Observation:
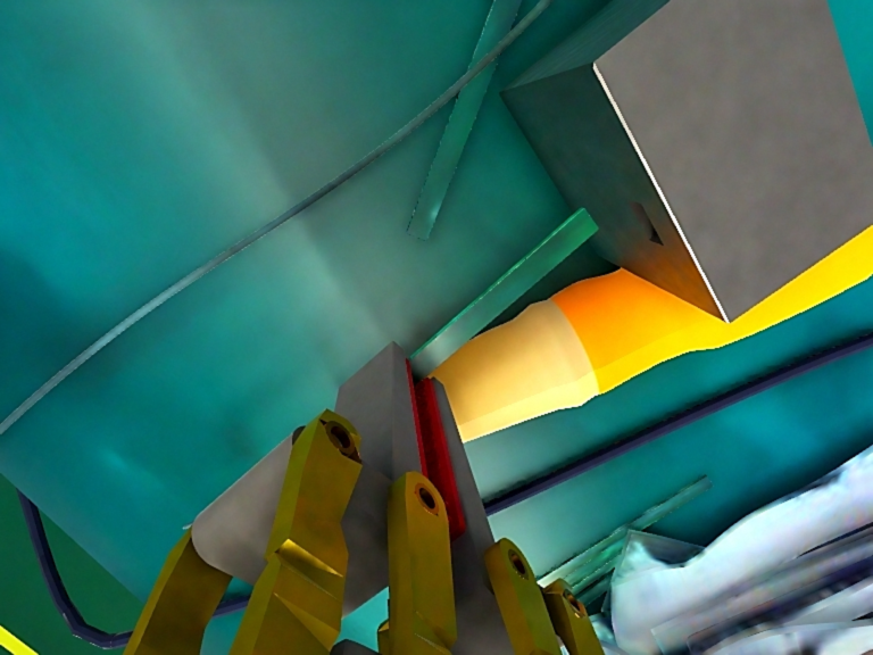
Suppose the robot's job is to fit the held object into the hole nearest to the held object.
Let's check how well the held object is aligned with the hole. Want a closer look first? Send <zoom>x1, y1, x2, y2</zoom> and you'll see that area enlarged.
<zoom>490, 110, 710, 330</zoom>
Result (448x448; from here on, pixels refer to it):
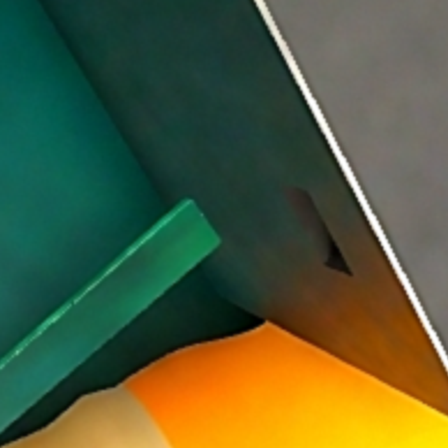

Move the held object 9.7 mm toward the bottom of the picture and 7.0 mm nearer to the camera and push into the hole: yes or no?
No. Tilt the held object's tail end 4° toward the top of the picture and 4° nearer to the camera, pivoting on its leading end. Roll it 5° anticlockwise, as seen from its tail end. Then make that move, and slide it straight in.

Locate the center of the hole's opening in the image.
x=315, y=229

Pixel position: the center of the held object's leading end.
x=204, y=219

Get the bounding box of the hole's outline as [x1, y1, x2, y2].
[278, 182, 353, 276]

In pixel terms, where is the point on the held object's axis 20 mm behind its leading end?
x=89, y=319

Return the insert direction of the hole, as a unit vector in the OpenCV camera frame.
[0.79, -0.60, -0.13]

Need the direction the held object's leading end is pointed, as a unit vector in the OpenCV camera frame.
[0.74, -0.65, -0.20]

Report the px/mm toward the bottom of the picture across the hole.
8.0

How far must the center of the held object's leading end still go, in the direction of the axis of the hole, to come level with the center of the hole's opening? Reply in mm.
8.0 mm

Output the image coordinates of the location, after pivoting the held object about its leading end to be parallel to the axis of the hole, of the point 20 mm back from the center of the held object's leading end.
x=83, y=311

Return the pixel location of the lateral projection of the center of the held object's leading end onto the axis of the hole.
x=262, y=269

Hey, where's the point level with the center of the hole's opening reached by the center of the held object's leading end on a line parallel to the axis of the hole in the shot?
x=255, y=181
